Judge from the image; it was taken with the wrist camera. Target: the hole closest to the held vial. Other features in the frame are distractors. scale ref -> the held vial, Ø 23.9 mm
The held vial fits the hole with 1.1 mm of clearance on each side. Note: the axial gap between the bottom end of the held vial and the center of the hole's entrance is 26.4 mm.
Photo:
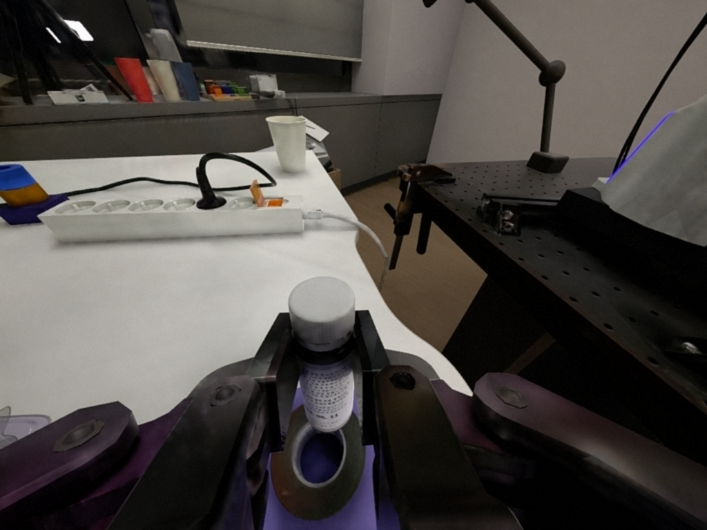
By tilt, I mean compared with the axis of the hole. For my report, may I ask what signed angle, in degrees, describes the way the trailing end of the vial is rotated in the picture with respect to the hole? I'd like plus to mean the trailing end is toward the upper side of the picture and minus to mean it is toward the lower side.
+5°
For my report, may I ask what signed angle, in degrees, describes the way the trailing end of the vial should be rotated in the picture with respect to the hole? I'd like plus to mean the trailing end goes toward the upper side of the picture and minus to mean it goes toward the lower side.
-5°
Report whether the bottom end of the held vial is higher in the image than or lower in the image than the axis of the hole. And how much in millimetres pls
12.5 mm higher
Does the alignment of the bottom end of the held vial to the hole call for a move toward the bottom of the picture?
yes
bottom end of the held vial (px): (329, 407)
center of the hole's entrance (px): (319, 449)
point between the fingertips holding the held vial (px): (325, 334)
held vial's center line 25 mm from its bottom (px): (327, 382)
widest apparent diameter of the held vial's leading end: 51 px
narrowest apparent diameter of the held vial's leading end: 45 px
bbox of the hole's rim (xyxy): [294, 420, 343, 483]
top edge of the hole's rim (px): (321, 420)
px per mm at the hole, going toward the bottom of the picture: 2.3
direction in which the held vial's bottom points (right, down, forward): [-0.03, 0.82, 0.57]
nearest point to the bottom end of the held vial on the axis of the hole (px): (315, 437)
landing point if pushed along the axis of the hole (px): (330, 422)
